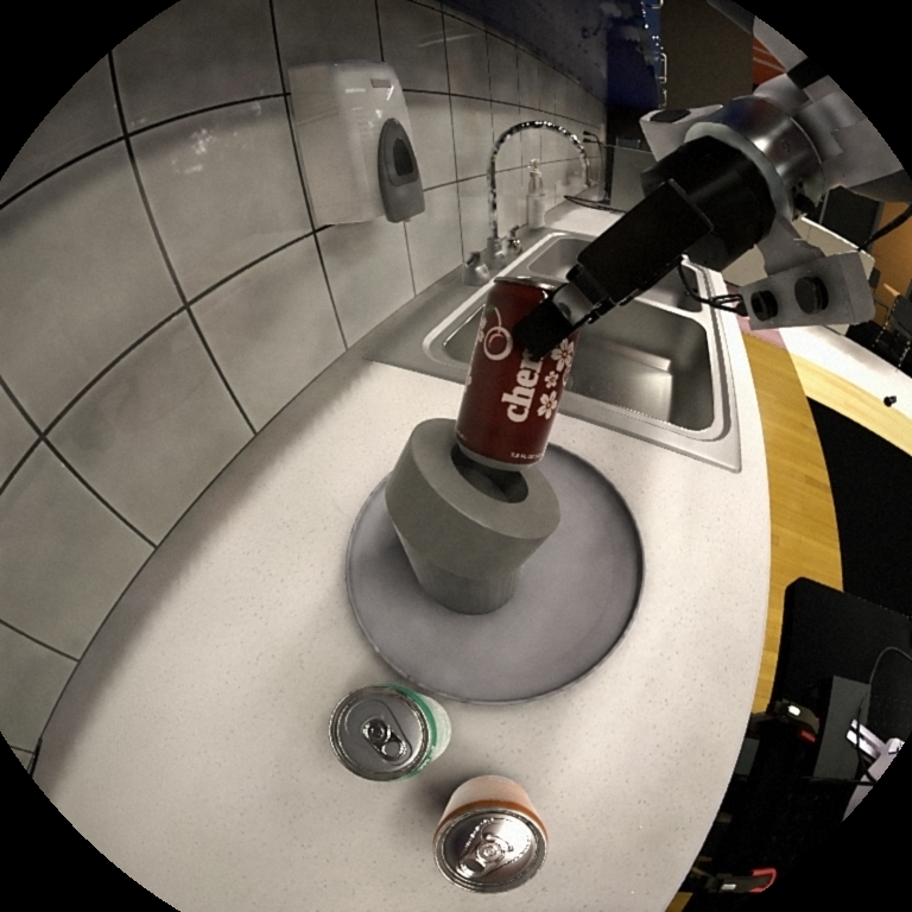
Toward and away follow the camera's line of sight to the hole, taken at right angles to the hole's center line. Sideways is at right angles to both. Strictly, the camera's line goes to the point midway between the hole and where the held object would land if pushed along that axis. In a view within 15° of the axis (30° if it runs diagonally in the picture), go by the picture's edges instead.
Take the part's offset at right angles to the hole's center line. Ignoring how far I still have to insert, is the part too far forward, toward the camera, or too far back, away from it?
It's too far forward.
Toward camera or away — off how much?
5.4 mm toward the camera.
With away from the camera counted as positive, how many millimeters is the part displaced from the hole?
-5.4 mm
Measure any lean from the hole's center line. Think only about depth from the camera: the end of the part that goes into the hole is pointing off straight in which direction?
Toward the camera
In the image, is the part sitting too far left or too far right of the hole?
Left
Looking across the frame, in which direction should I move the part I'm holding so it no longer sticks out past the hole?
To the right.
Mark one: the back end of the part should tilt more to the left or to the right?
right
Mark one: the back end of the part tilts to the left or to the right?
left
